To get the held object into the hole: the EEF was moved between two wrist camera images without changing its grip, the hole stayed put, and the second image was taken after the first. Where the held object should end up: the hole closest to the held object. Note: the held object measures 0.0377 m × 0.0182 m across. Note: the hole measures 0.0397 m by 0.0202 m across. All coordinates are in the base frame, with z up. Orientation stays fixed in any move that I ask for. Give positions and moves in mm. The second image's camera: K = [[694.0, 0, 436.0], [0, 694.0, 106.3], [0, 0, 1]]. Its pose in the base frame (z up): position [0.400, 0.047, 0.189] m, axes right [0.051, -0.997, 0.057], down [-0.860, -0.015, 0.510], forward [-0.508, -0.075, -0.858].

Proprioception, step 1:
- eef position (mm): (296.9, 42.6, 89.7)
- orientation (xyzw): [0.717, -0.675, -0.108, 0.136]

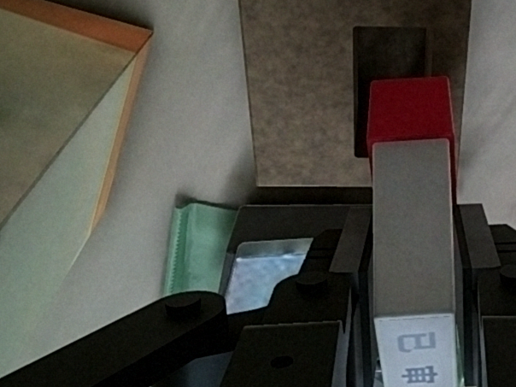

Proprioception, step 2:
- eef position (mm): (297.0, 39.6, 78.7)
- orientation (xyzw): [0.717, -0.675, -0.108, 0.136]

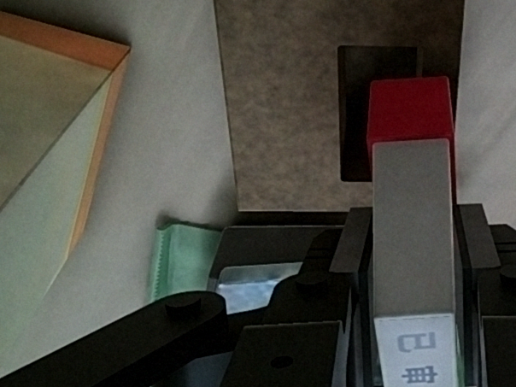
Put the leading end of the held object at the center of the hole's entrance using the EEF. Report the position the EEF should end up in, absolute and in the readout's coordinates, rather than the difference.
(300.6, 48.2, 73.7)
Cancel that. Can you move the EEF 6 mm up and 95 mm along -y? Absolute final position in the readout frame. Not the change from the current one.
(297.0, -55.4, 84.7)
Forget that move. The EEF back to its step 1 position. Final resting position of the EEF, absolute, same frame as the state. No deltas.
(296.9, 42.6, 89.7)
